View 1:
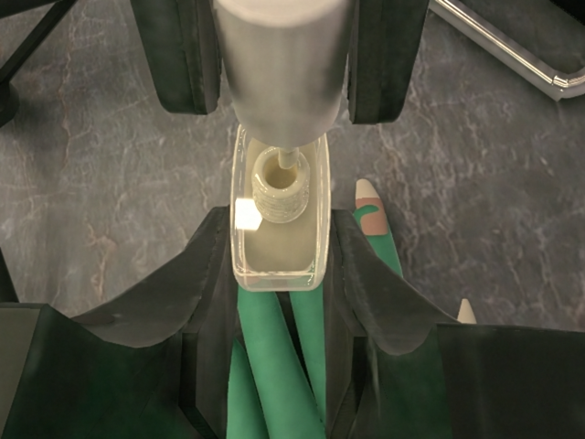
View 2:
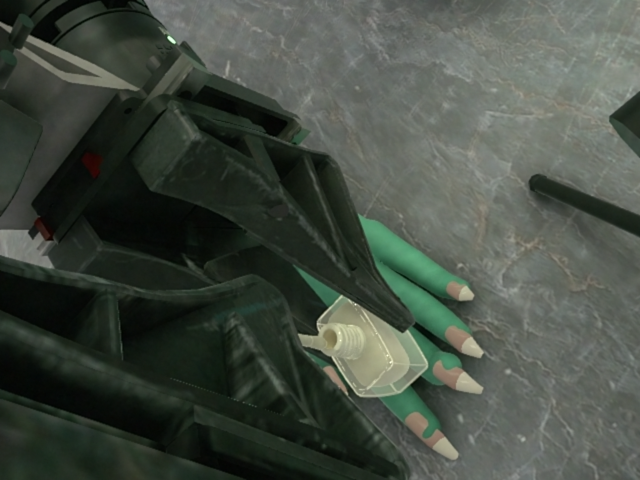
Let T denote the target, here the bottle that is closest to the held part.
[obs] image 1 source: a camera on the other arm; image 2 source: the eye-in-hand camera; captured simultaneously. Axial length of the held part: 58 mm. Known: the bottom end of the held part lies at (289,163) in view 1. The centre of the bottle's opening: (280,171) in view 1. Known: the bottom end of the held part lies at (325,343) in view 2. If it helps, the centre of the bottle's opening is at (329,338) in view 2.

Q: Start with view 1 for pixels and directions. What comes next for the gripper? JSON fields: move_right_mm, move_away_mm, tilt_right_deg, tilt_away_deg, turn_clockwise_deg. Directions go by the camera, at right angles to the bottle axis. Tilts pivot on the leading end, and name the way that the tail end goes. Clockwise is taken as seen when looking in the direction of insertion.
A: {"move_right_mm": -1.7, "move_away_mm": -1.0, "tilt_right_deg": 0, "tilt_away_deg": -1, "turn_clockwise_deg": 0}

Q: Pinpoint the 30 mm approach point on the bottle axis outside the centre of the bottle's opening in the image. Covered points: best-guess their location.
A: (276,105)

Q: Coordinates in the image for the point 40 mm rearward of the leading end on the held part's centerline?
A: (285,51)

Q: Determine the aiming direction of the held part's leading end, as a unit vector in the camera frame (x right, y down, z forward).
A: [0.01, 0.26, 0.97]

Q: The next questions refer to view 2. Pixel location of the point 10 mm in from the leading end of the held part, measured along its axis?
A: (308,341)

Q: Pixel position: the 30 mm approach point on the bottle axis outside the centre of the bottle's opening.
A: (273,328)

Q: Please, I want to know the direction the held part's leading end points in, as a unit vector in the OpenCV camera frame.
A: [0.57, 0.23, 0.79]

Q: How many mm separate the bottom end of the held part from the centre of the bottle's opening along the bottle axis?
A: 1 mm

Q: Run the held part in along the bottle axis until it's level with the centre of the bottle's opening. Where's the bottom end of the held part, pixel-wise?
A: (327,344)

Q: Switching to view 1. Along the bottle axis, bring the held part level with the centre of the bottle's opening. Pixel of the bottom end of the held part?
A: (289,165)
